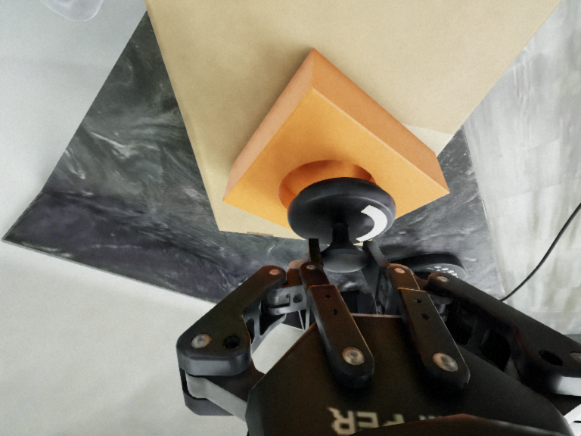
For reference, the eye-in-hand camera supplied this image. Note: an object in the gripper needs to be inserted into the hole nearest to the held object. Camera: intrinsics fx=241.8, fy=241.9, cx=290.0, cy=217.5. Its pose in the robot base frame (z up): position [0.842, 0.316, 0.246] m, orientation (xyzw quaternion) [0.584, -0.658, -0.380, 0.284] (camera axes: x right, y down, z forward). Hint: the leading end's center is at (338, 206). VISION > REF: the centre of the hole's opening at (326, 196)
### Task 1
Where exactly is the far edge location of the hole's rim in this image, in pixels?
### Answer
(328, 222)
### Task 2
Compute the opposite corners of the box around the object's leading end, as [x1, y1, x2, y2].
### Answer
[293, 177, 387, 227]
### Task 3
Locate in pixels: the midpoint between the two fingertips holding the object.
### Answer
(339, 252)
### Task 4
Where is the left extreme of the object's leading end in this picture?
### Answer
(293, 208)
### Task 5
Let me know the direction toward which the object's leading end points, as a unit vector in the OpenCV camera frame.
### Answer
[0.05, -0.86, 0.50]
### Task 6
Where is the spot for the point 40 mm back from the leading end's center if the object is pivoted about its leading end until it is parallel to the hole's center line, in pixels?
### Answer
(341, 256)
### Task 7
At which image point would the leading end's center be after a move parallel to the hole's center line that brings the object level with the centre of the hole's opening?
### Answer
(338, 191)
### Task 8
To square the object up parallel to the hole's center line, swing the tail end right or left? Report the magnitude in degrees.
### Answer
left, 1°
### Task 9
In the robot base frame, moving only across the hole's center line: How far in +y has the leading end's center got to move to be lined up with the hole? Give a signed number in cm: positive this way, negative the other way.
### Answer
0.91
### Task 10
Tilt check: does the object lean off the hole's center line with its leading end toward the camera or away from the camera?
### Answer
toward
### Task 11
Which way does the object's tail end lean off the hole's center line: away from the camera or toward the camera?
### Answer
away
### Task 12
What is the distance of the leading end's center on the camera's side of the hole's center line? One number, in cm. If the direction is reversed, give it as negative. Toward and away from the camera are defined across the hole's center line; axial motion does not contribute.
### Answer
0.51
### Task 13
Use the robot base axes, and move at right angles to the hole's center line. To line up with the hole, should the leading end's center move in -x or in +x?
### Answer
-x
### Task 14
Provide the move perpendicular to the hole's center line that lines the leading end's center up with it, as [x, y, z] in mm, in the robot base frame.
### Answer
[-5.2, 9.1, 0.0]
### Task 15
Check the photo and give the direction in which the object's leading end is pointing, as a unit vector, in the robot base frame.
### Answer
[0.06, 0.01, -1.00]
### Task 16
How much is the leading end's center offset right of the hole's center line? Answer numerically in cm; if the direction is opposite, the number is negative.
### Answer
0.92
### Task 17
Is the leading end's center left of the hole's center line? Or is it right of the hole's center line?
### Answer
right
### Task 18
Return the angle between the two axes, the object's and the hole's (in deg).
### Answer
4°
